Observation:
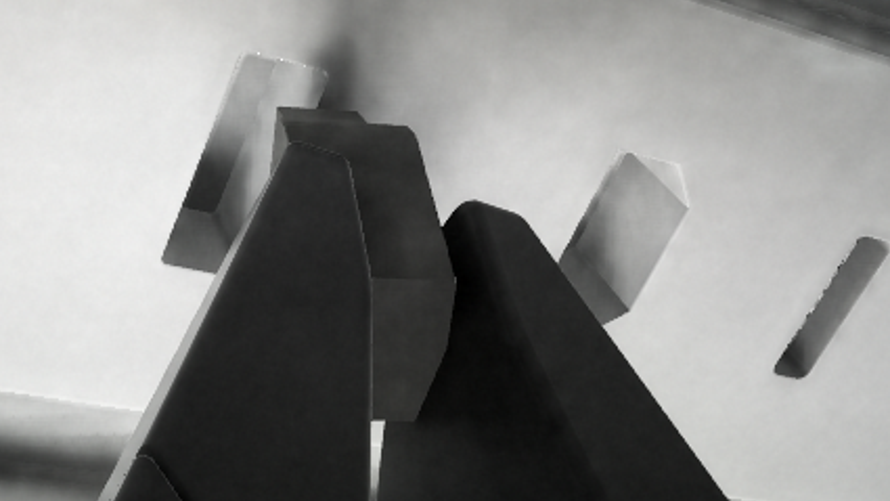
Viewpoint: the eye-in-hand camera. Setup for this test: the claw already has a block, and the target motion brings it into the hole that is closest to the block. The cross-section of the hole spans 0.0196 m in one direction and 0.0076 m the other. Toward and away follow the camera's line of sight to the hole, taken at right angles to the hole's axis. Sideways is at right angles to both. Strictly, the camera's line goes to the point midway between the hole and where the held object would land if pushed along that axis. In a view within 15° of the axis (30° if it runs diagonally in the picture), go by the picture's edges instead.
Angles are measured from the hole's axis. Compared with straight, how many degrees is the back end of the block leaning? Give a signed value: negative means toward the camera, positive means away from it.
-14°
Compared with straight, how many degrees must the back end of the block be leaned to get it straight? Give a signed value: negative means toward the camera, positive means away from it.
+14°
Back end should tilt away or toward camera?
away
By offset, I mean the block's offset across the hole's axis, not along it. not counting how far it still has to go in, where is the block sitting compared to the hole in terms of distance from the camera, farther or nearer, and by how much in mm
farther, 5.0 mm
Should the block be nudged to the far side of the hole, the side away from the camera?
No
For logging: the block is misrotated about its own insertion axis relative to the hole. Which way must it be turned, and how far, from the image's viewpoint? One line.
clockwise 13 degrees
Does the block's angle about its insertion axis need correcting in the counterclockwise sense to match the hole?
No.
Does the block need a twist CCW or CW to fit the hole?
It needs a 13° twist CW.
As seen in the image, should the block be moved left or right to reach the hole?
Left
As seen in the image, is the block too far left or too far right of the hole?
Too far right
